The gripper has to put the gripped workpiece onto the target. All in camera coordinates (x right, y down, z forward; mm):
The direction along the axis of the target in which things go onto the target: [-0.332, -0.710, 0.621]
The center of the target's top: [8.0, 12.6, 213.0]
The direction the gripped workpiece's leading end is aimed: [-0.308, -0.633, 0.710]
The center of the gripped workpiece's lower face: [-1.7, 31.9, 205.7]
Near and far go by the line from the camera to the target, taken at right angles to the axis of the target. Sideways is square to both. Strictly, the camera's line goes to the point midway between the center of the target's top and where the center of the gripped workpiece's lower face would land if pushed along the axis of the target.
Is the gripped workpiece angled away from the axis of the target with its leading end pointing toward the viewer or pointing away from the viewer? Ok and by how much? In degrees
away, 7°
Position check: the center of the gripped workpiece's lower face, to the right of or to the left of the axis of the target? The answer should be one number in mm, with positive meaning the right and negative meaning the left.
-17
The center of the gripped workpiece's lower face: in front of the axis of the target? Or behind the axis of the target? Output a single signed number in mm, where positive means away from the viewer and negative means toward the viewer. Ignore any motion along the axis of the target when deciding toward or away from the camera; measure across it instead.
3
